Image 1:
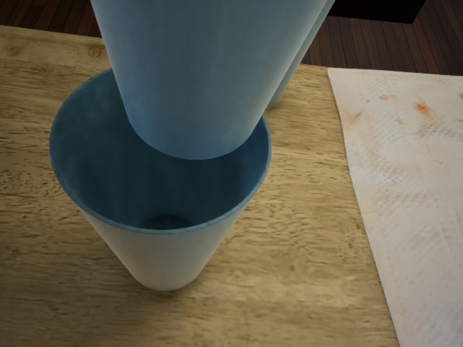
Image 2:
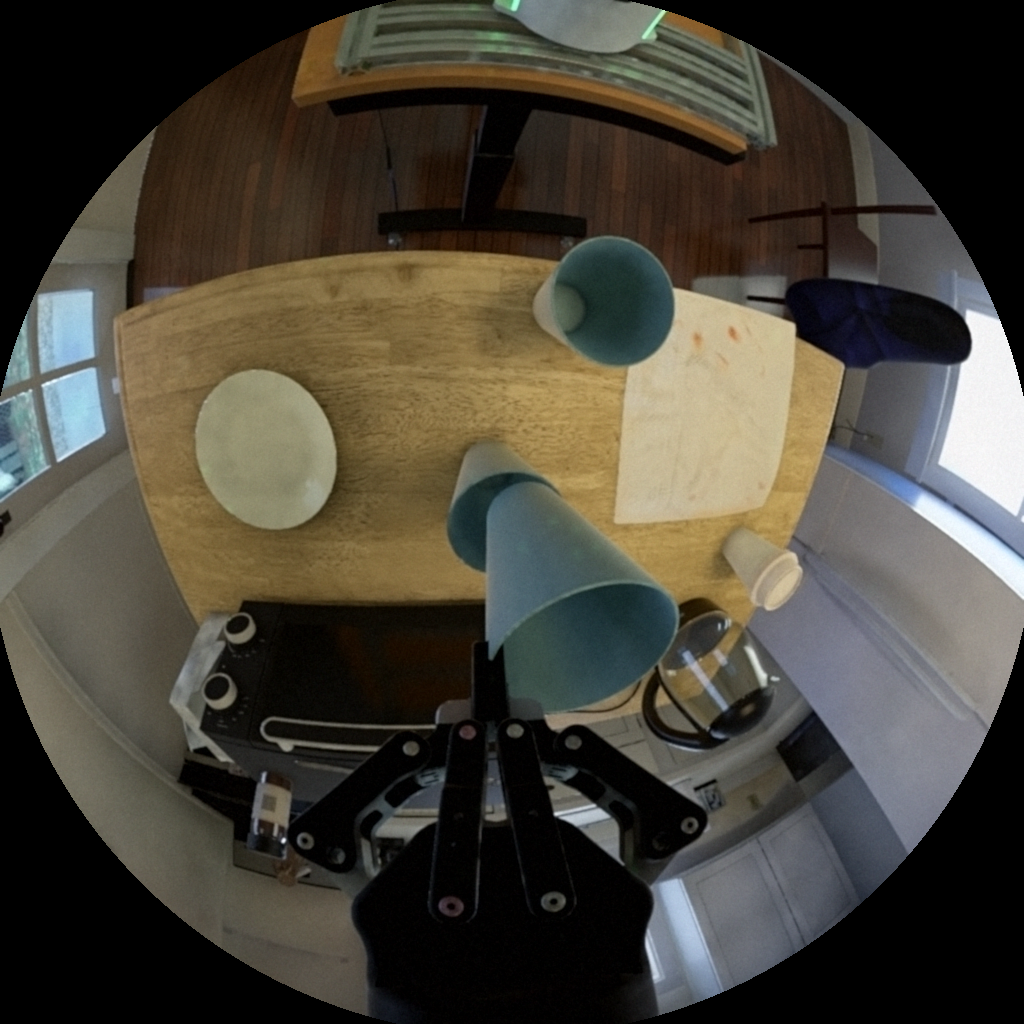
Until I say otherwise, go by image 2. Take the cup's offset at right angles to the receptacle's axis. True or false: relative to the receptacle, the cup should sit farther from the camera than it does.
True
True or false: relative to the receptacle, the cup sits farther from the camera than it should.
False
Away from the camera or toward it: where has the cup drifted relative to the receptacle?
Toward it
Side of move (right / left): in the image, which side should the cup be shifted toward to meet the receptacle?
Left
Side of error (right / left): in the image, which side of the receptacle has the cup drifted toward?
Right
